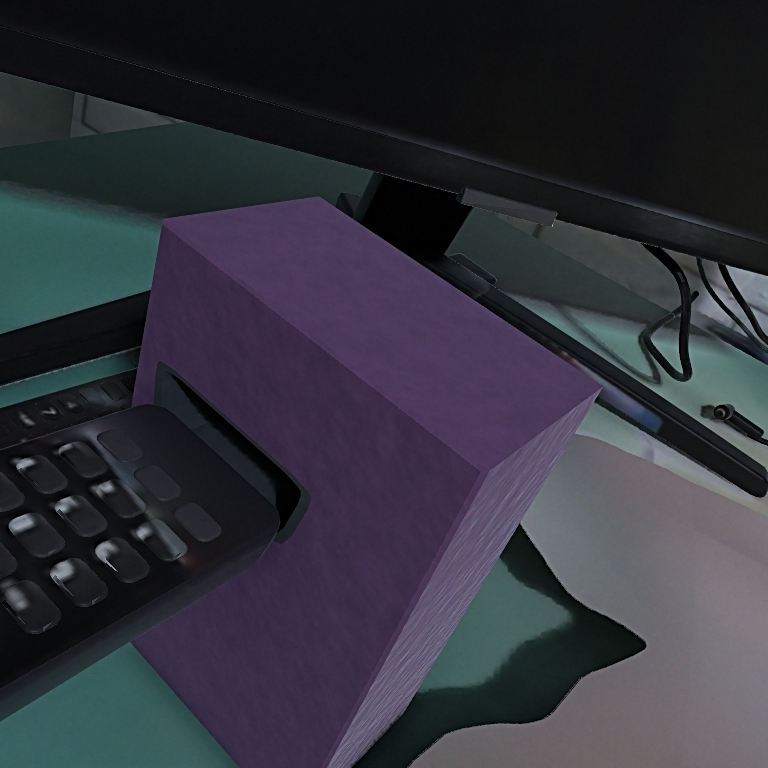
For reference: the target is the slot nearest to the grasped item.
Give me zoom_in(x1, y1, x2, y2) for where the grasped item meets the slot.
zoom_in(0, 260, 420, 680)
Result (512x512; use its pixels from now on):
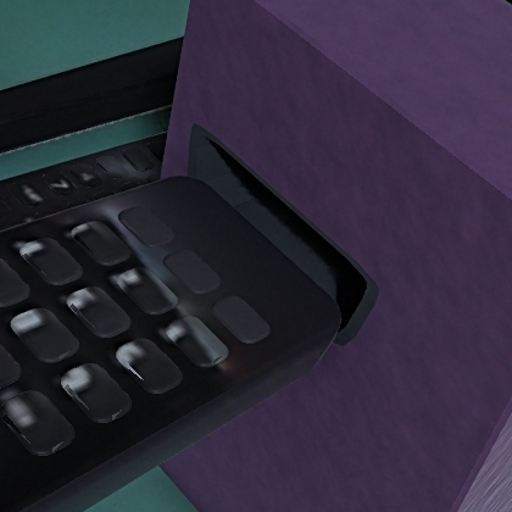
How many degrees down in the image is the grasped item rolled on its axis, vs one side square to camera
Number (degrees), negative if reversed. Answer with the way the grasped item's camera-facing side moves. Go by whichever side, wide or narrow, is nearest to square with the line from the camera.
-33
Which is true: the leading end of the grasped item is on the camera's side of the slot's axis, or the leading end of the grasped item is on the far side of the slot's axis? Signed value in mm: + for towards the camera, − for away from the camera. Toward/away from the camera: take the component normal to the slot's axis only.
-3.9
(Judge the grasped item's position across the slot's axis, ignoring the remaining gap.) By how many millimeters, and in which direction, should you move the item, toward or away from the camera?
3.9 mm toward the camera
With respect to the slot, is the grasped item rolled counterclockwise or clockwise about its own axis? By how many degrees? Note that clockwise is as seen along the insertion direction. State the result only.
1° clockwise
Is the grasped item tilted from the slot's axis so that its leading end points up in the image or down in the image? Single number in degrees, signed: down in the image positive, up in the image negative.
1
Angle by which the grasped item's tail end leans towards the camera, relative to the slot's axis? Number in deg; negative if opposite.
4
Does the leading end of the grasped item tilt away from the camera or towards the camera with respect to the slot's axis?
Away
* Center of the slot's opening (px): (271, 237)
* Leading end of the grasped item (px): (260, 268)
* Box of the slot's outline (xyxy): [195, 137, 366, 333]
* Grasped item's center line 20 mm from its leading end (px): (175, 307)
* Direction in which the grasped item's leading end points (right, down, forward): [0.57, -0.24, 0.79]
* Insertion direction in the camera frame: [0.60, -0.28, 0.75]
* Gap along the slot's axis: 2.4 mm
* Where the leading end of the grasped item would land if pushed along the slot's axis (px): (270, 263)
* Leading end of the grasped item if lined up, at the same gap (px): (261, 241)
